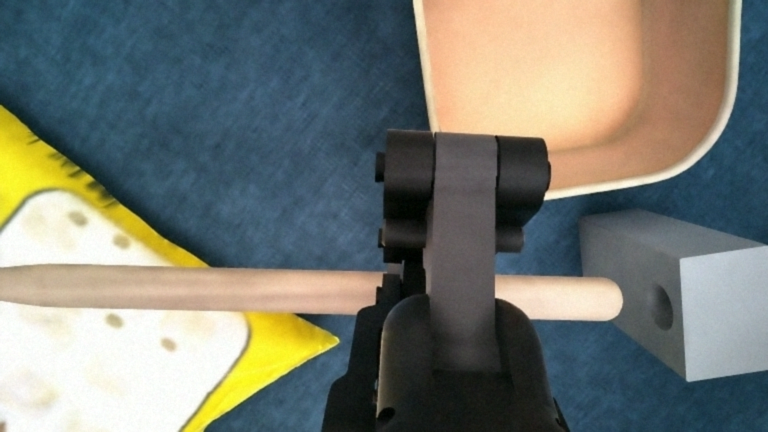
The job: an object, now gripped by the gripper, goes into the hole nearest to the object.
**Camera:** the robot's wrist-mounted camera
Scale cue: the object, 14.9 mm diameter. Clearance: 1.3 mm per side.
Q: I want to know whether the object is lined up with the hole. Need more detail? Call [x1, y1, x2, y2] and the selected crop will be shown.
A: [460, 142, 750, 432]
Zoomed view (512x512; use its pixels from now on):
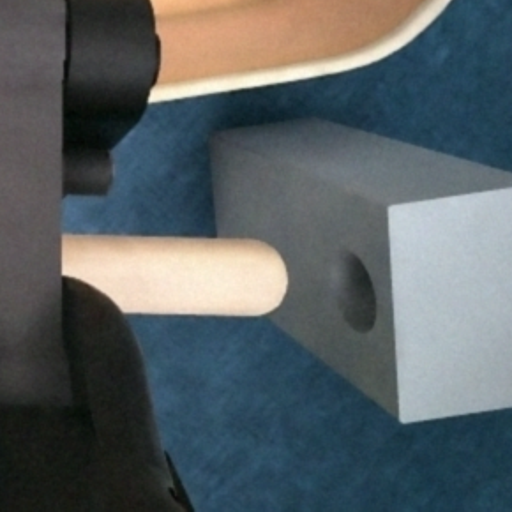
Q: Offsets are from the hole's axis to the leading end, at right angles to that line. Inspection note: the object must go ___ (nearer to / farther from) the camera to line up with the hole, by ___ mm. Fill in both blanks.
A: Farther from, 10.5 mm
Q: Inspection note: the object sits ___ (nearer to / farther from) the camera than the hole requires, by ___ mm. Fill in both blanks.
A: Nearer to, 10.5 mm
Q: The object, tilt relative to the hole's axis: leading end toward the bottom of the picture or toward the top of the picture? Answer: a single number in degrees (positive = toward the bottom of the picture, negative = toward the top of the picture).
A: 9.3
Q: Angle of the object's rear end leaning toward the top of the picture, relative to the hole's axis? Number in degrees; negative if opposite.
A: 9.3
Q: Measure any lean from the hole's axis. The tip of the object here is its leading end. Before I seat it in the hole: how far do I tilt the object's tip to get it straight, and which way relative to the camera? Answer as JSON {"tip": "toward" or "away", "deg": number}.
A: {"tip": "toward", "deg": 5.8}
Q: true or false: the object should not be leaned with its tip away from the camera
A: true
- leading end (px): (277, 278)
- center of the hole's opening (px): (352, 290)
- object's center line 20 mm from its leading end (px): (179, 275)
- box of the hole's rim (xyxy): [330, 249, 376, 333]
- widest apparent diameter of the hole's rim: 87 px
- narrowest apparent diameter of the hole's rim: 40 px
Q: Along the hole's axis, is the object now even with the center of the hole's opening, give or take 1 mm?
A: no
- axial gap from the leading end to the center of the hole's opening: 19.0 mm
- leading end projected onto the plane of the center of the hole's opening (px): (371, 263)
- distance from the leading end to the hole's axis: 11.5 mm
